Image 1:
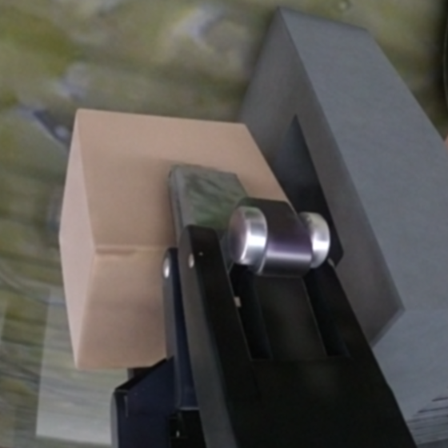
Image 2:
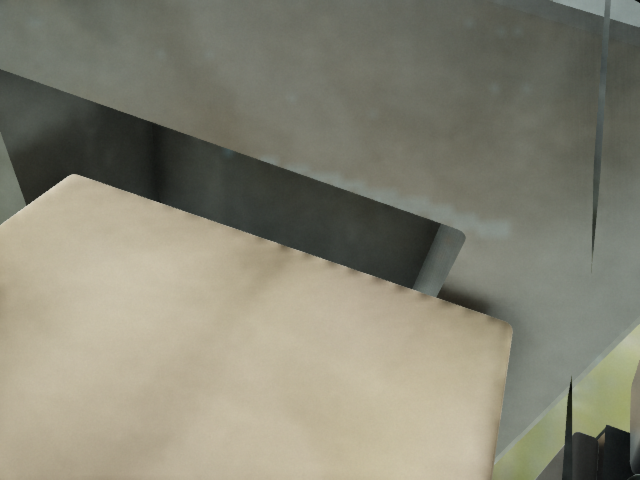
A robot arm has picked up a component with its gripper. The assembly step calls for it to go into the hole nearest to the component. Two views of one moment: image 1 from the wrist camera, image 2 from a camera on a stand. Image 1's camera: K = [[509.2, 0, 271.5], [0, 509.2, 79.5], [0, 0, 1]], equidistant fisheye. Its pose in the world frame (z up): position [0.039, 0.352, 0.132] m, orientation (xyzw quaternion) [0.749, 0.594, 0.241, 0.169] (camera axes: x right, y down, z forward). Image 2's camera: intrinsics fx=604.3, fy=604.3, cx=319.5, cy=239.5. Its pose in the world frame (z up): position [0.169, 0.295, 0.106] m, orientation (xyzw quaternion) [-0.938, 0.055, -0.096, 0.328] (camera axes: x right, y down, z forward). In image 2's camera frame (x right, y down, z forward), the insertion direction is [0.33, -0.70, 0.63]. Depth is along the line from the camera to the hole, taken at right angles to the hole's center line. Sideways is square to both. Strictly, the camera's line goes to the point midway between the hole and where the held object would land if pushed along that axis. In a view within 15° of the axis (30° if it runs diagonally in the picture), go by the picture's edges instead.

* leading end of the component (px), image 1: (246, 240)
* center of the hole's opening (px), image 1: (281, 241)
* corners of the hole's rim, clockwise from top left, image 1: (295, 112), (344, 253), (267, 367), (243, 233)
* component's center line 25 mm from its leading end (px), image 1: (179, 242)
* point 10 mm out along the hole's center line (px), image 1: (252, 239)
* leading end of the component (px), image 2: (259, 386)
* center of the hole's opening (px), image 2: (210, 291)
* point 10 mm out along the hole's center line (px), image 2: (179, 343)
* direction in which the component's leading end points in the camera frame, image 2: [0.34, -0.55, 0.76]
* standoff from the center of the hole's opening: 7 mm
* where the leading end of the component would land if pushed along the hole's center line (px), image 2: (276, 349)
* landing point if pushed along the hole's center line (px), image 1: (266, 242)
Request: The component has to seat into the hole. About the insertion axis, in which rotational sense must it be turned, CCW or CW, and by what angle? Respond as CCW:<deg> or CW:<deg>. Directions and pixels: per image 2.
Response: CW:4
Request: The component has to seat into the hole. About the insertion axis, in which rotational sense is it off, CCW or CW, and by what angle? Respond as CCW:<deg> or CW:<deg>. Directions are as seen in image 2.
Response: CCW:4
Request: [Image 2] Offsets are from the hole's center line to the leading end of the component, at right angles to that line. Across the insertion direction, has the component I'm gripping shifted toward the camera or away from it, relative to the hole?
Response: It has shifted away from the camera.
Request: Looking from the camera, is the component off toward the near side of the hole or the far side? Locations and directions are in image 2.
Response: Far side
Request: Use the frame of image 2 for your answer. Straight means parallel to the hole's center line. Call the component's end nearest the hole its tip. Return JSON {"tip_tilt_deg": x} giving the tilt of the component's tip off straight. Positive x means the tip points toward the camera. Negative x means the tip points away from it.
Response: {"tip_tilt_deg": -10}
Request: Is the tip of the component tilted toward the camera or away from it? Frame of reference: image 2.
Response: away
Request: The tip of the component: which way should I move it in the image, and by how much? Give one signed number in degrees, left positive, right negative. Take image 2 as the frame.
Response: 5°
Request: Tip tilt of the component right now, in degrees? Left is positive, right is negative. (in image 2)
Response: -5°
